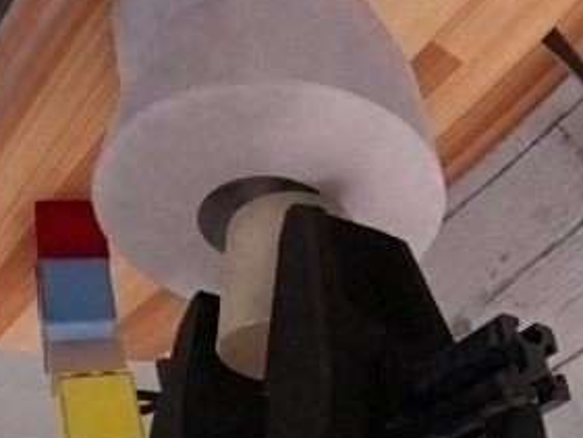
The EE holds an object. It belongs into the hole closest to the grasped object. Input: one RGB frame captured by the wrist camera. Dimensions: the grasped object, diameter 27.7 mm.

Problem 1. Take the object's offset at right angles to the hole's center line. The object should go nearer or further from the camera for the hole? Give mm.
Nearer, 2 mm.
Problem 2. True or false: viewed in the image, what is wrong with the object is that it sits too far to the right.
True
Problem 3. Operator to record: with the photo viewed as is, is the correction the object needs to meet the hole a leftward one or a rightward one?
Leftward
